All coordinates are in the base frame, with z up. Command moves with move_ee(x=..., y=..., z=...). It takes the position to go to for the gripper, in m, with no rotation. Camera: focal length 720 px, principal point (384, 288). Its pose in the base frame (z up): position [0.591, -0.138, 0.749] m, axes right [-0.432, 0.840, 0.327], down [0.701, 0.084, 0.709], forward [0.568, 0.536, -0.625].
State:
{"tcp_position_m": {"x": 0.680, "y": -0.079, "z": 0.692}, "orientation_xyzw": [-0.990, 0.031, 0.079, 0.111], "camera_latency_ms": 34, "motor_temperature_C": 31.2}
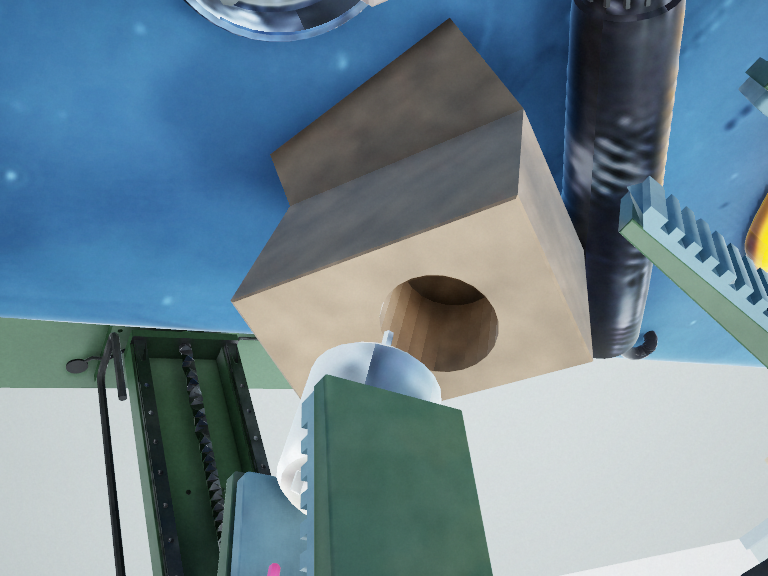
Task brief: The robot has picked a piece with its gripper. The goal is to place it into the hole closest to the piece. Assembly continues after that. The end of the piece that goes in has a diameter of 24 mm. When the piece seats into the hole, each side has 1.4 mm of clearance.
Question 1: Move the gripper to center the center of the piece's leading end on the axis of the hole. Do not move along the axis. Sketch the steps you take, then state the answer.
Now at {"x": 0.680, "y": -0.079, "z": 0.692}
Move by {"x": 0.006, "y": 0.010, "z": 0.006}
x: 0.680 + 0.006 = 0.686
y: -0.079 + 0.010 = -0.069
z: 0.692 + 0.006 = 0.698
Answer: move_ee(x=0.686, y=-0.069, z=0.698)
